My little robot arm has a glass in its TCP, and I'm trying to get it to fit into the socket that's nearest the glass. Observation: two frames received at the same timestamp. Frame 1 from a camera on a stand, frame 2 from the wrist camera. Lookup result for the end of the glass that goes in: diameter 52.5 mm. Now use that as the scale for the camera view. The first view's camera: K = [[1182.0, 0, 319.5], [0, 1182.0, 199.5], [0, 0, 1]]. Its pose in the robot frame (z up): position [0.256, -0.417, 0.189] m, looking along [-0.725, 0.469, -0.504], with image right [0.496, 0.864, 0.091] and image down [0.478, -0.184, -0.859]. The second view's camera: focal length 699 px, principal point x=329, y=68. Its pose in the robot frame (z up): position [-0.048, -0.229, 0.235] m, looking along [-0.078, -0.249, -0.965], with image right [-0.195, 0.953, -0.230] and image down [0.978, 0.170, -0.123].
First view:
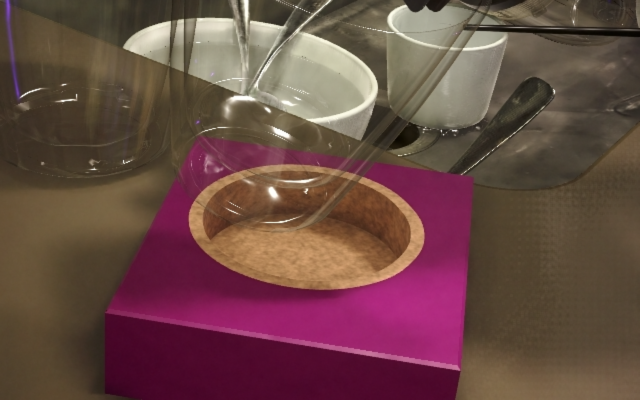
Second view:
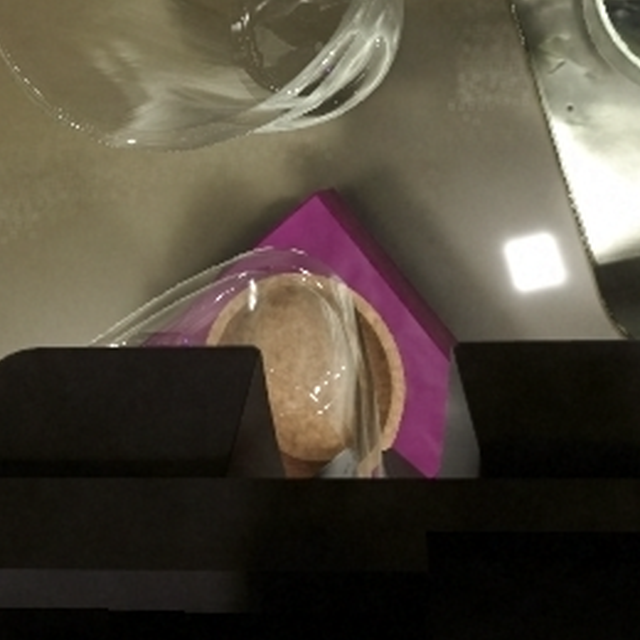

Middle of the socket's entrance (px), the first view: x=307, y=222
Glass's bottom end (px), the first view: x=251, y=176
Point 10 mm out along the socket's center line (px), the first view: x=310, y=189
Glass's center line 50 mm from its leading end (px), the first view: x=309, y=29
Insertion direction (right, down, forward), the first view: [-0.09, 0.86, 0.50]
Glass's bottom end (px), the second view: x=282, y=317
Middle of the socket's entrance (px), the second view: x=299, y=381
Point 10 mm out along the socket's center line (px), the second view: x=289, y=392
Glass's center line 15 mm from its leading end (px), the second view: x=269, y=345
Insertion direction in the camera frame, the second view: [0.23, 0.12, 0.97]
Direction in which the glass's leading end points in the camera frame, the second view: [0.17, -0.17, 0.97]
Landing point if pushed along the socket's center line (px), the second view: x=287, y=313
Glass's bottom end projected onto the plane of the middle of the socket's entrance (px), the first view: x=250, y=194

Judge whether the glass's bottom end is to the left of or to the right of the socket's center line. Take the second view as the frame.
Left

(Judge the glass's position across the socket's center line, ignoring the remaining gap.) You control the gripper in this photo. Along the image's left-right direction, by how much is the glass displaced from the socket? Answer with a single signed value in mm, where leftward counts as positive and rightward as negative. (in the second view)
+4 mm

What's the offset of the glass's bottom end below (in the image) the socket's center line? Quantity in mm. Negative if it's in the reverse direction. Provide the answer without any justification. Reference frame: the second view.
-19

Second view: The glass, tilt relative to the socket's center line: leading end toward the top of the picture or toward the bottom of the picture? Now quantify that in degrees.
Up, 17°

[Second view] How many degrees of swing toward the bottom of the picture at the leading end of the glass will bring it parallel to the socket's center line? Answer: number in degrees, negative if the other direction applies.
17

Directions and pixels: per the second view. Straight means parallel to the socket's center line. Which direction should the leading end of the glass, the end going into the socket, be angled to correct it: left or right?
right

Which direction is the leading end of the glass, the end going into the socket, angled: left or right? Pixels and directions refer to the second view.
left

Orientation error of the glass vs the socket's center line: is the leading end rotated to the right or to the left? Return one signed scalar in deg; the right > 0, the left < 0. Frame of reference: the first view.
-14
